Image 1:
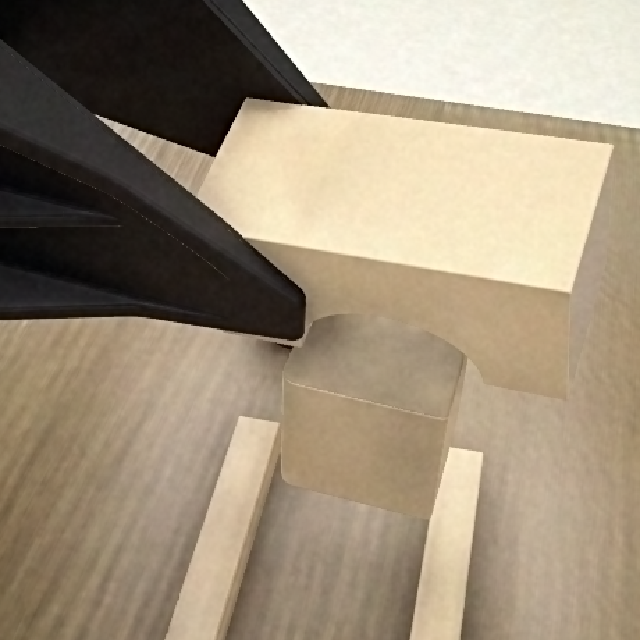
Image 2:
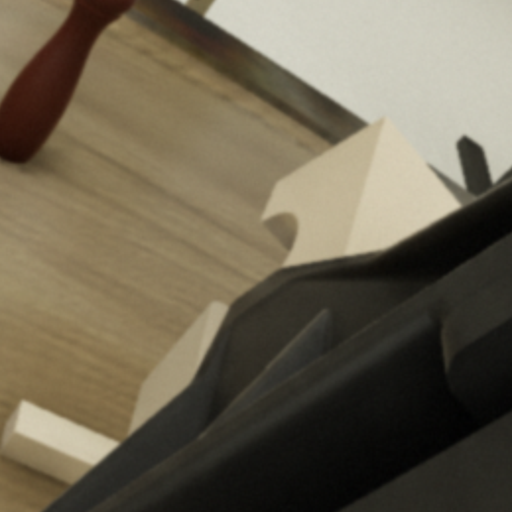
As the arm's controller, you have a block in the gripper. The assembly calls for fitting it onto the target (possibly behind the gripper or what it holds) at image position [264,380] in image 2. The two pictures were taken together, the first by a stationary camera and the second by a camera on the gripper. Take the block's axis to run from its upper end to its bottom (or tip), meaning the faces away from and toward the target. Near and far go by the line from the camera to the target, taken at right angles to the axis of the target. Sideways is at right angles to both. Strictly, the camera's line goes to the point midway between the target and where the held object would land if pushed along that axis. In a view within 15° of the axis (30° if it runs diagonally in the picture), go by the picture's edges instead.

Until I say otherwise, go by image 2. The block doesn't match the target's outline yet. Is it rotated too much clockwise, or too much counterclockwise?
It's rotated too much clockwise.
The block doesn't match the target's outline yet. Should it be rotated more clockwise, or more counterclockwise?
It should be rotated more counterclockwise.
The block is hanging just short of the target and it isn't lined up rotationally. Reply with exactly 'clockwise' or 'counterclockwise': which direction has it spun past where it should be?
clockwise
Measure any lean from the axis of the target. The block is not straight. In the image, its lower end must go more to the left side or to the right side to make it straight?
right
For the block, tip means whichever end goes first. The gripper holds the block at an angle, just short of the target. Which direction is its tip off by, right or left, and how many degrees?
Left, 15 degrees
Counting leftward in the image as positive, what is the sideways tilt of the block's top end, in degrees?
-15°
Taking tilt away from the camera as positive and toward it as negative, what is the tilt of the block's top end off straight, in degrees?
-2°
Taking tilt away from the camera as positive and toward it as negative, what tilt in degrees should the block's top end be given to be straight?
+2°
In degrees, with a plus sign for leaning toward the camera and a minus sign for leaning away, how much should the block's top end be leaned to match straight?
-2°
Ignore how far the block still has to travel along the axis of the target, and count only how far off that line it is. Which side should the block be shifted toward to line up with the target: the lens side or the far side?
the lens side
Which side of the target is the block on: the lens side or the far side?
the far side
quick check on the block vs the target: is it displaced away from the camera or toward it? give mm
away from the camera, 3.0 mm
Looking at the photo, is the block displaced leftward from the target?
Yes
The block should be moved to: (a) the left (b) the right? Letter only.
b
